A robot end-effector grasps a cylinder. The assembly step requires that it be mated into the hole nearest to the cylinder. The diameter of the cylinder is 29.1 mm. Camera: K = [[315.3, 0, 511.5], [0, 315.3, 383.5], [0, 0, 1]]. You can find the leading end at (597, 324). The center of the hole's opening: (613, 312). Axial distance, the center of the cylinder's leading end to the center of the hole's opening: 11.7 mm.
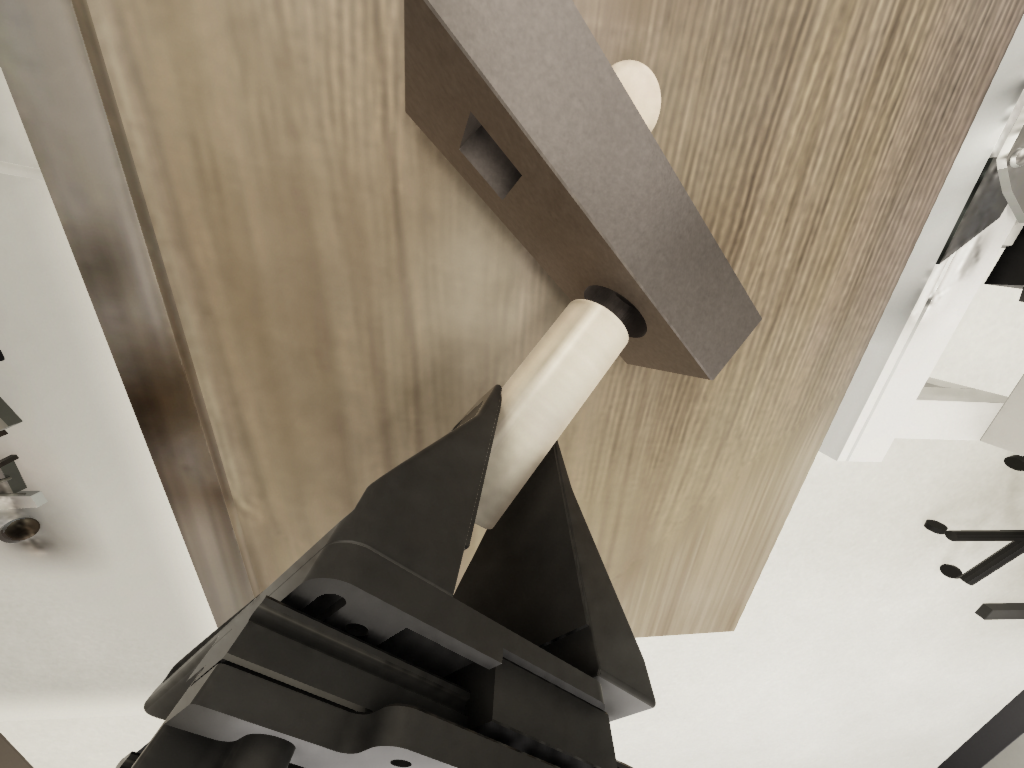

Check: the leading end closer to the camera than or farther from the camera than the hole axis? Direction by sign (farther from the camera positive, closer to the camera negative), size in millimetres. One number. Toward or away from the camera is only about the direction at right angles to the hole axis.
-7

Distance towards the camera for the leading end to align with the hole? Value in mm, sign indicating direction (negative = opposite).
-7

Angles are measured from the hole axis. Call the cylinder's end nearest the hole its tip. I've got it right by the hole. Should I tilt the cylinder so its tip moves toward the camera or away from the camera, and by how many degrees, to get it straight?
Tip toward the camera, 7°

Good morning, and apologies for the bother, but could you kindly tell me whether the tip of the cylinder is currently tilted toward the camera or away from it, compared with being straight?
Away

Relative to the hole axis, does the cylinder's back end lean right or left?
right

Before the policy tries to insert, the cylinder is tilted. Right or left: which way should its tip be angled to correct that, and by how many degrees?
Right, 3 degrees
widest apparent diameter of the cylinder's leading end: 70 px
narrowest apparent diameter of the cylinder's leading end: 35 px
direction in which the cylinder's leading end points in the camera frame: [0.61, -0.77, 0.19]
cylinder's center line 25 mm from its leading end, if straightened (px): (559, 369)
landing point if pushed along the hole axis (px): (614, 303)
